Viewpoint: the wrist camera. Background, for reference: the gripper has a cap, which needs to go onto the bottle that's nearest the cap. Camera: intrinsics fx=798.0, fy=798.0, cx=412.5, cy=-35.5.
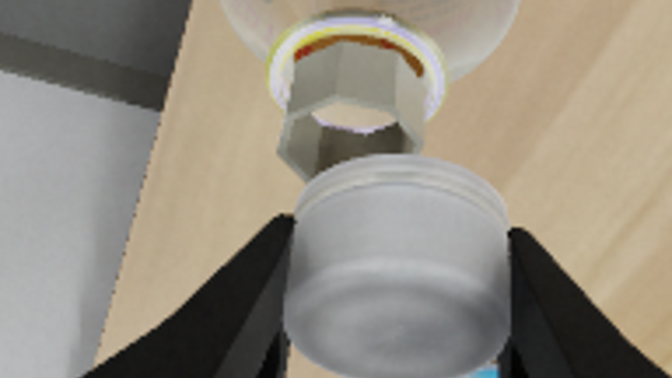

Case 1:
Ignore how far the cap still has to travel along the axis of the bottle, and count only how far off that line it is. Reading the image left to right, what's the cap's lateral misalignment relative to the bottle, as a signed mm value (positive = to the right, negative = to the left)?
+8.5 mm
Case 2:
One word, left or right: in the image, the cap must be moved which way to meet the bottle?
left
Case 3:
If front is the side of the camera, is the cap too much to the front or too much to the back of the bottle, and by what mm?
Too much to the front, 4.8 mm.
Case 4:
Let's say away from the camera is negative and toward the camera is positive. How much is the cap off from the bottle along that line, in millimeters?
+4.8 mm
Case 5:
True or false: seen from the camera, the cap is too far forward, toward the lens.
True
